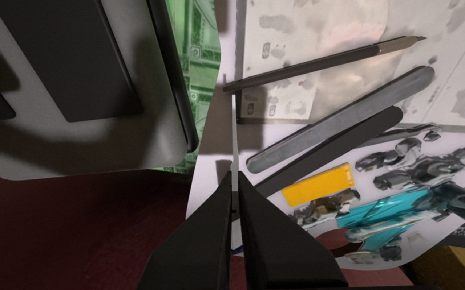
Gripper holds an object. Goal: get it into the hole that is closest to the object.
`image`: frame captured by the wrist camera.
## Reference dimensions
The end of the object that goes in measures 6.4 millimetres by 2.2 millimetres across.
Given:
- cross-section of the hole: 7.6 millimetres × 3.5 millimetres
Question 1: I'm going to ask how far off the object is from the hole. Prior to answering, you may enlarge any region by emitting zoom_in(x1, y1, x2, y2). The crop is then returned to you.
zoom_in(170, 140, 270, 240)
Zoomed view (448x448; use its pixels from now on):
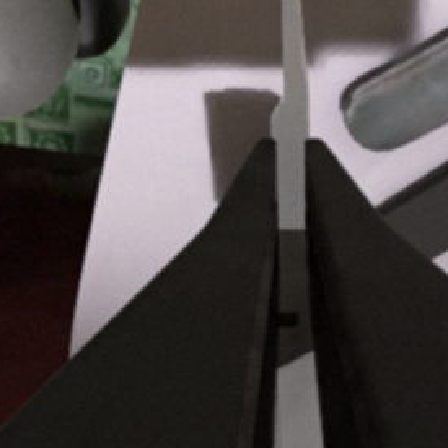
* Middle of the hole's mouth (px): [278, 319]
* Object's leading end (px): [291, 227]
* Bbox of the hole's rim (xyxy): [258, 312, 298, 327]
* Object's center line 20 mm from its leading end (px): [288, 124]
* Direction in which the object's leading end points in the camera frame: [0.03, 0.95, 0.30]
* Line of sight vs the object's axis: 55°
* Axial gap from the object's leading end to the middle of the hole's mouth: 0.0227 m
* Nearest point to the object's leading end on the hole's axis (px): [272, 229]
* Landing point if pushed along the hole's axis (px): [296, 318]

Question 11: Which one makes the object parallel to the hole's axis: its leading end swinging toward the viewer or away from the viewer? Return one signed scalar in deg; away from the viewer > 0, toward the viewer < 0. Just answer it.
8

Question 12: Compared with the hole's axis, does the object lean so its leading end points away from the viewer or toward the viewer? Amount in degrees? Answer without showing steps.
8° toward

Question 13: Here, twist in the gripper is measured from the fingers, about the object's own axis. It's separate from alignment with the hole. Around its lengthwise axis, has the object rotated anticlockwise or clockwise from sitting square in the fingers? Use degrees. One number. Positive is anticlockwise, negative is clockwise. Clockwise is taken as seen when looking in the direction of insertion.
-2

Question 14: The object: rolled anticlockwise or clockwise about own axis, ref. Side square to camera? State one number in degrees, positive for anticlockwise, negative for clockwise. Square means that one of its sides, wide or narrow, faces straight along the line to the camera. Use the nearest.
-2

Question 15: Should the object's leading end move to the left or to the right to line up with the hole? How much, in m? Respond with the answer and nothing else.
0.0034 m left
